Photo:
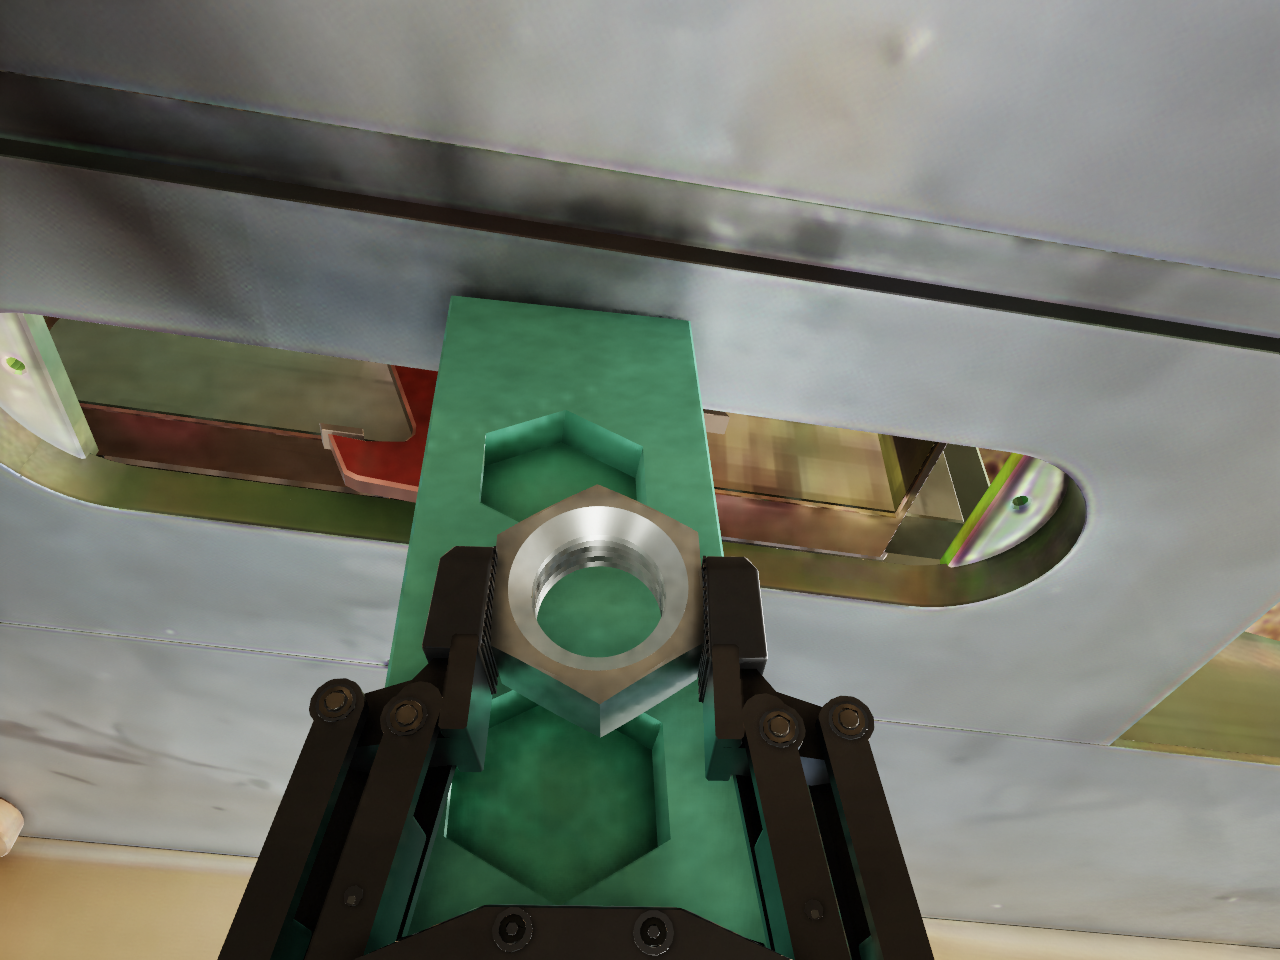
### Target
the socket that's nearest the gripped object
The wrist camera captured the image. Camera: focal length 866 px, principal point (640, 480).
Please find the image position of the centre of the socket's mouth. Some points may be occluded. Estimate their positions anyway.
(560, 775)
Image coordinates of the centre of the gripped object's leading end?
(599, 630)
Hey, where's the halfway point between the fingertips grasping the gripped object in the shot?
(601, 571)
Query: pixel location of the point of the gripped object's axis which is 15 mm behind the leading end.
(598, 594)
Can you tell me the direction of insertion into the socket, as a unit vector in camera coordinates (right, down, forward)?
[-0.16, 0.67, 0.72]
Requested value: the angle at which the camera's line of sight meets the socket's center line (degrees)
24°
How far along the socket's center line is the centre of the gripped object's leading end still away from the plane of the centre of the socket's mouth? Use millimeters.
17.6 mm
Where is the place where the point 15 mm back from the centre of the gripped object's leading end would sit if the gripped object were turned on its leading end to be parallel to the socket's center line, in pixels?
(611, 580)
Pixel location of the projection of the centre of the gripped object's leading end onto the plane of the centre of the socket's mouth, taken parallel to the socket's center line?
(587, 681)
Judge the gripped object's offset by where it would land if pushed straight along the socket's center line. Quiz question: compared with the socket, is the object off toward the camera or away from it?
Away from it
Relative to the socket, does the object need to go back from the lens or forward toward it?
Forward toward the lens, 19.4 mm.
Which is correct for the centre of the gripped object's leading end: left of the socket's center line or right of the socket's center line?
Right
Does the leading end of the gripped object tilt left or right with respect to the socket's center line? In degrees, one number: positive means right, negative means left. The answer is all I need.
+6
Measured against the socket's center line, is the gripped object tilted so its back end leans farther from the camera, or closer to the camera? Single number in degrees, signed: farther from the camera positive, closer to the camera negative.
-12
